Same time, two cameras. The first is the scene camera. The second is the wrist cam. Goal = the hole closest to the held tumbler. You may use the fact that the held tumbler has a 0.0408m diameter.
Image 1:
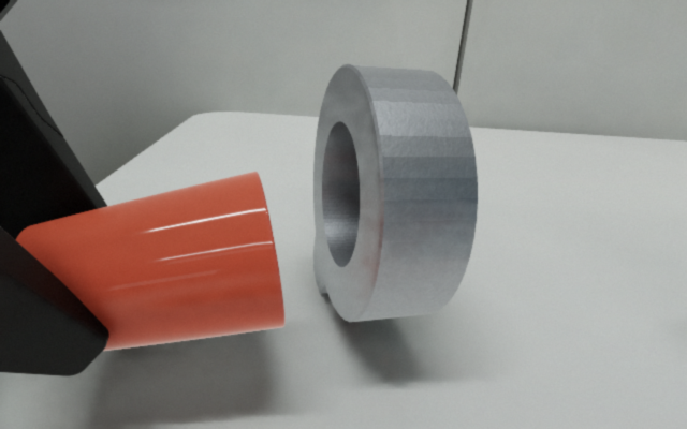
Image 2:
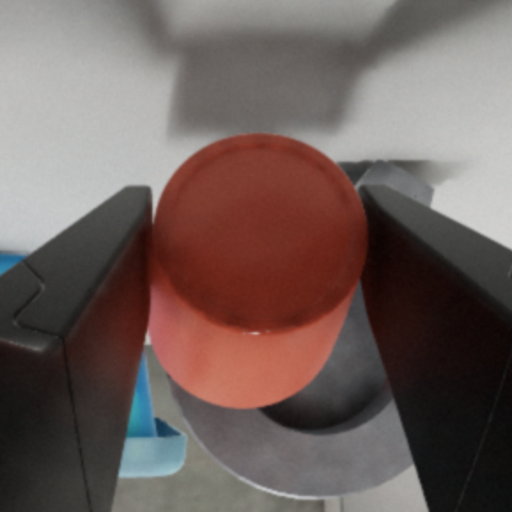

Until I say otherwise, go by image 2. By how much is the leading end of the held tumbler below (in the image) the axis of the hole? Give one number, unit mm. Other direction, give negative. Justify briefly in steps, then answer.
Leading end at (243, 313), hole at (323, 344)
Gap along the axis ≈ 23.5 mm
Pushed straight in, it lands at (235, 321)
Its miss has a component of 24.5 px up in the image
Scale that way ≈ 4.02 px/mm
Offset = 24.5 / 4.02 = 6.1 mm
Answer: -6.1

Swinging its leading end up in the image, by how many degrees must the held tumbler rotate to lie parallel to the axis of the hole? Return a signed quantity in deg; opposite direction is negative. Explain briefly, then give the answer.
Leading end at (243, 313)
50 mm back along its center line: (260, 234)
If it were straight, that would be at (272, 282)
The difference has a component of 47.9 px up in the image
At about 6.88 px/mm, that's 47.9 / 6.88 = 7.0 mm
Its back end leans asin(7.0 / 50) = 8° that way, so its leading end points down in the image
Answer: 8

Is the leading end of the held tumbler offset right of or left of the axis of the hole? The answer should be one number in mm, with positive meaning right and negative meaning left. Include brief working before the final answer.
Leading end at (243, 313), hole at (323, 344)
Gap along the axis ≈ 23.5 mm
Pushed straight in, it lands at (235, 321)
Its miss has a component of 88.4 px left
Scale that way ≈ 4.03 px/mm
Offset = 88.4 / 4.03 = 21.9 mm
Answer: -21.9

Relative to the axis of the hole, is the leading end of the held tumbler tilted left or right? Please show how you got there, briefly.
Leading end at (243, 313)
50 mm back along its center line: (260, 234)
If it were straight, that would be at (272, 282)
The difference has a component of 10.1 px left
At about 6.94 px/mm, that's 10.1 / 6.94 = 1.5 mm
Its back end leans asin(1.5 / 50) = 2° that way, so its leading end points right
Answer: Right
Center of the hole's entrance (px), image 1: (337, 195)
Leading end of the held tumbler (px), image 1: (270, 248)
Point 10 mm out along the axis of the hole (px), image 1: (306, 195)
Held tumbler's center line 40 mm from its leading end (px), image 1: (103, 279)
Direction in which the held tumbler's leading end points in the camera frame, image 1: [0.96, -0.17, 0.24]
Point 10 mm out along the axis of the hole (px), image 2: (332, 342)
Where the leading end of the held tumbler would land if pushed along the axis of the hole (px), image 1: (355, 244)
